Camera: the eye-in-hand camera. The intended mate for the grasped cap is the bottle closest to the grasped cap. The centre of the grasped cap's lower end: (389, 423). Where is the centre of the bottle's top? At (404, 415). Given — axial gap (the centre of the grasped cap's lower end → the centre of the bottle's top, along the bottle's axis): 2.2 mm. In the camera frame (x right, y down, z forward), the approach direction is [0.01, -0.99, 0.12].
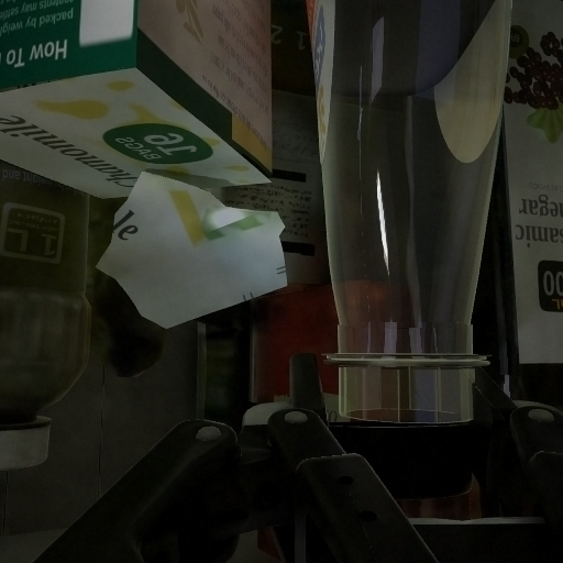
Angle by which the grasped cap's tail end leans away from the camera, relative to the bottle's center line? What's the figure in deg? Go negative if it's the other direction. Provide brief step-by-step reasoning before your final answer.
Leading end at (389, 423)
10 mm back along its center line: (390, 462)
If it were straight, that would be at (389, 462)
The difference has a component of 0.5 px closer to the camera
At about 0.72 px/mm, that's 0.5 / 0.72 = 0.7 mm
Its tail end leans asin(0.7 / 10) = 4° that way, so its leading end points farther from the camera
Answer: -4
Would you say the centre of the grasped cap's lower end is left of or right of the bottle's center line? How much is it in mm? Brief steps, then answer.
Leading end at (389, 423), bottle at (404, 415)
Gap along the axis ≈ 2.2 mm
Pushed straight on, it lands at (389, 414)
Its miss has a component of 15.8 px left
Scale that way ≈ 3.91 px/mm
Offset = 15.8 / 3.91 = 4.0 mm
Answer: left, 4.0 mm
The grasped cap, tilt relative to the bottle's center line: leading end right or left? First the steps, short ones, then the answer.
Leading end at (389, 423)
10 mm back along its center line: (390, 462)
If it were straight, that would be at (389, 462)
The difference has a component of 1.3 px right
At about 3.93 px/mm, that's 1.3 / 3.93 = 0.3 mm
Its tail end leans asin(0.3 / 10) = 2° that way, so its leading end points left
Answer: left
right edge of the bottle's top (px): (474, 417)
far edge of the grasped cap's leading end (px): (390, 420)
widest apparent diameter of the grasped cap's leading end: 158 px
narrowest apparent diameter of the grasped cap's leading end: 7 px
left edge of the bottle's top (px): (338, 413)
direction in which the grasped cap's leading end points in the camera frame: [-0.01, -0.98, 0.20]
